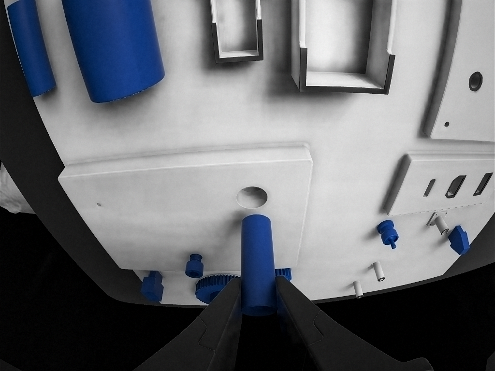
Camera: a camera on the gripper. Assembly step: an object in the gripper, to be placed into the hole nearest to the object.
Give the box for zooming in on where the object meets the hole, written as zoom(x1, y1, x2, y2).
zoom(170, 120, 360, 310)
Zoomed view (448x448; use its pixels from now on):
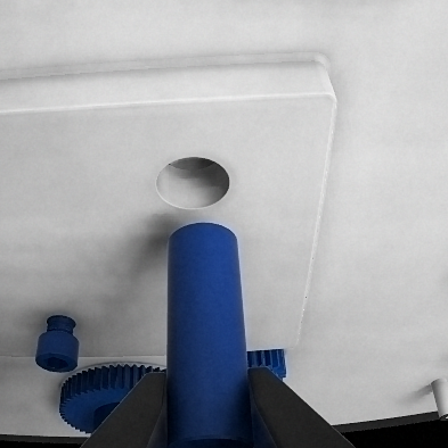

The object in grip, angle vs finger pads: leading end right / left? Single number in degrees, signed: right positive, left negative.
1

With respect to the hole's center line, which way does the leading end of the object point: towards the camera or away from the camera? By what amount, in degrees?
2 degrees towards

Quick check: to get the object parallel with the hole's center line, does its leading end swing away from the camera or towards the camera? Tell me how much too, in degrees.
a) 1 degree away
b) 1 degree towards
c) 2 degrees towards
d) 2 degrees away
d

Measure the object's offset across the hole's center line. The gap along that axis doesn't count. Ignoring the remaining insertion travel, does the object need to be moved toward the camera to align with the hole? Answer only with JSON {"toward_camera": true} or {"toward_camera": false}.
{"toward_camera": true}

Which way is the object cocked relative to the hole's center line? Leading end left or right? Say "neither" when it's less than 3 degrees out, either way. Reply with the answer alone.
neither
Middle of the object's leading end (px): (202, 243)
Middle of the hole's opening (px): (192, 184)
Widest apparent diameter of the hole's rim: 72 px
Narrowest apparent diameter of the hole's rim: 51 px
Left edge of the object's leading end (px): (167, 244)
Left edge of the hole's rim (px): (156, 186)
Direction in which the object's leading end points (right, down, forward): [-0.01, -0.69, 0.72]
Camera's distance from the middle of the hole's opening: 14.0 cm
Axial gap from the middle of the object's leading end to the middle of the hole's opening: 11 mm
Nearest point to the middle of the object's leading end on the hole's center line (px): (194, 218)
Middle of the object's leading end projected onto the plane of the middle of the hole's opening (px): (200, 209)
